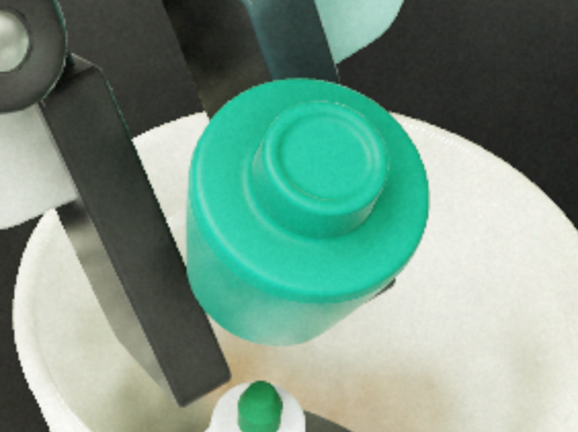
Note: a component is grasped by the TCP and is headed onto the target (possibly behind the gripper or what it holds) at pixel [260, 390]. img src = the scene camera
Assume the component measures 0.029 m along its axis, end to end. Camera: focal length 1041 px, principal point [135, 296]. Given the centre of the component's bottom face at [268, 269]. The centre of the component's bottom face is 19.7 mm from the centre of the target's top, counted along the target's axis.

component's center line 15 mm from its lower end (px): [297, 221]
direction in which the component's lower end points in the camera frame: [-0.04, 0.24, 0.97]
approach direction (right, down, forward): [0.08, 0.67, 0.74]
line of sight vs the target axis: 37 degrees
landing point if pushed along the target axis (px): [265, 388]
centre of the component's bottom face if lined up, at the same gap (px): [263, 271]
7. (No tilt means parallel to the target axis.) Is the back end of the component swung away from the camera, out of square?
No
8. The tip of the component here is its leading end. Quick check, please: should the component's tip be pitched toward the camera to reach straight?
Yes
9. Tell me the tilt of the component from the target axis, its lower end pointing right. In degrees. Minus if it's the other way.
-9
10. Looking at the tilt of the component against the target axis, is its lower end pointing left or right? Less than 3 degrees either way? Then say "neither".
left
